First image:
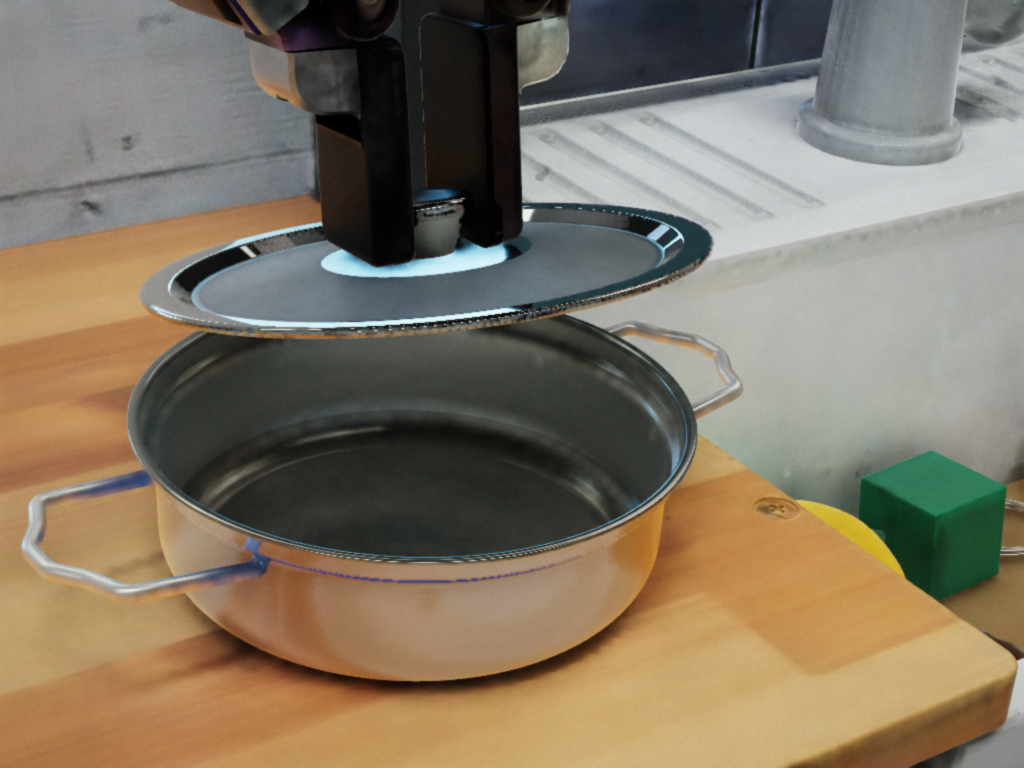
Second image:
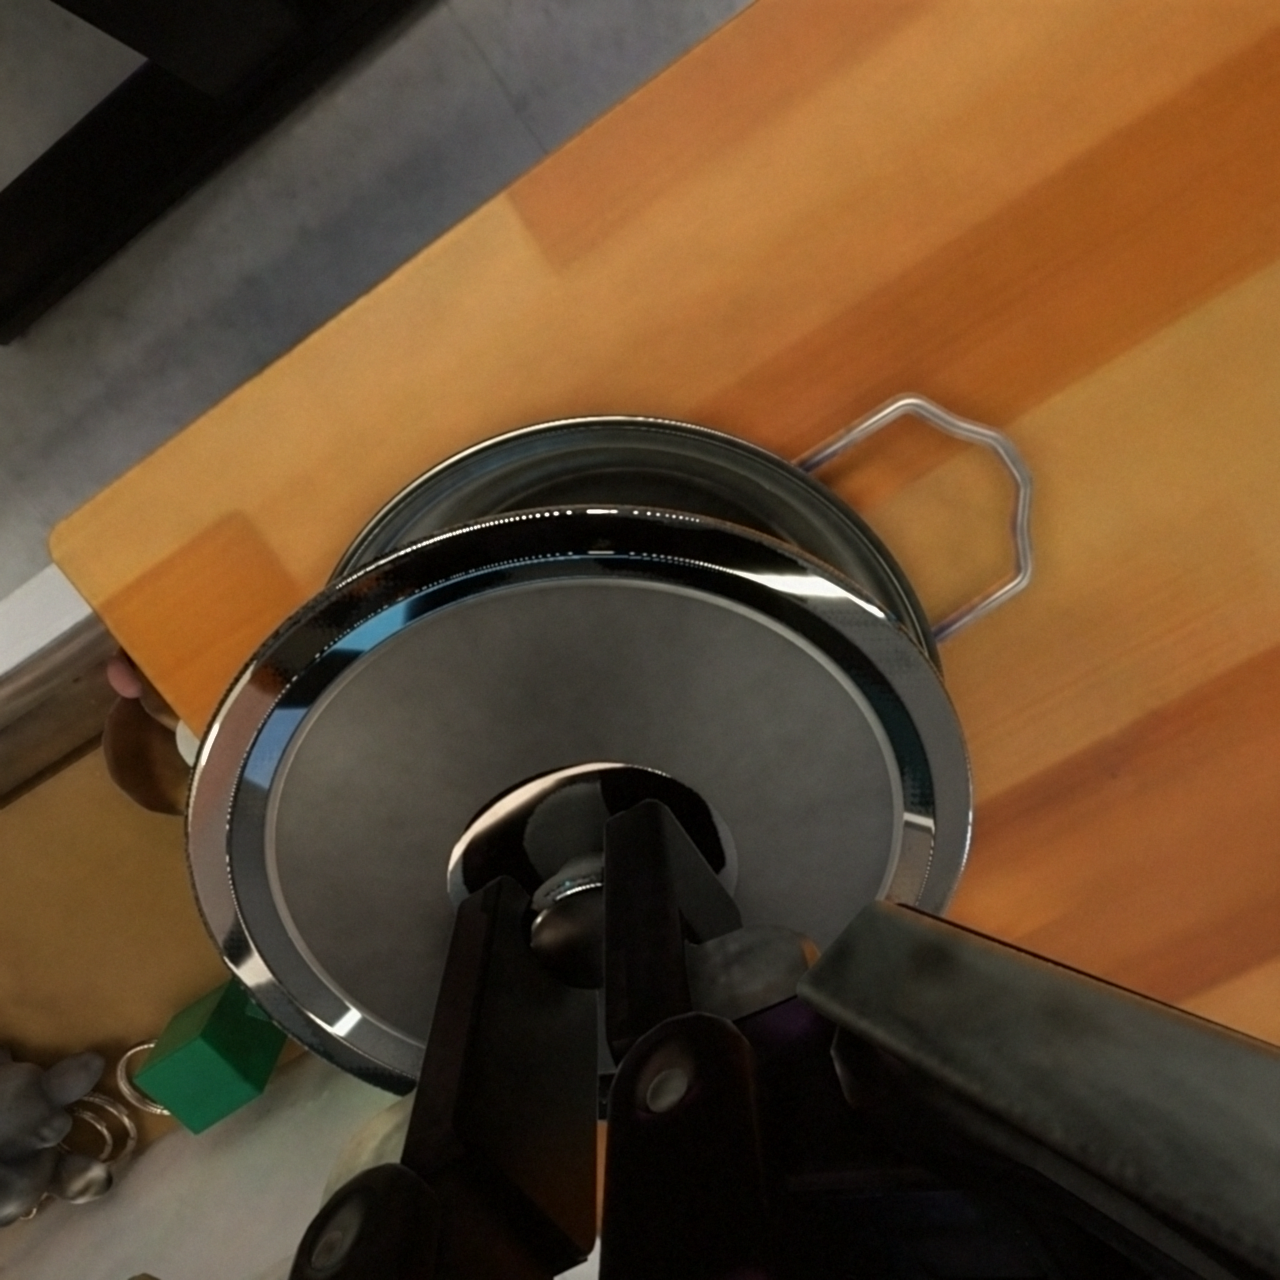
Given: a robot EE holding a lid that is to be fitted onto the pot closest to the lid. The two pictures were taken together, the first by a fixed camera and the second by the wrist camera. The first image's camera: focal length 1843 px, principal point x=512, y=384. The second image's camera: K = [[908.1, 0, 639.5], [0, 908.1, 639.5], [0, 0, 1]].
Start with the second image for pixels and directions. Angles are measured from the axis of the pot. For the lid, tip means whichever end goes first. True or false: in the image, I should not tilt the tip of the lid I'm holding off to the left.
True

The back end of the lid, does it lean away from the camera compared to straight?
Yes

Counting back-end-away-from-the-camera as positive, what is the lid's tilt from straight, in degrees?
11 degrees

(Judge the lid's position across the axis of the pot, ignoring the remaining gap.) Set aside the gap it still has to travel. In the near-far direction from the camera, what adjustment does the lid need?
Move it nearer the camera.

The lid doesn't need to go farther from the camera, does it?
No, it doesn't.
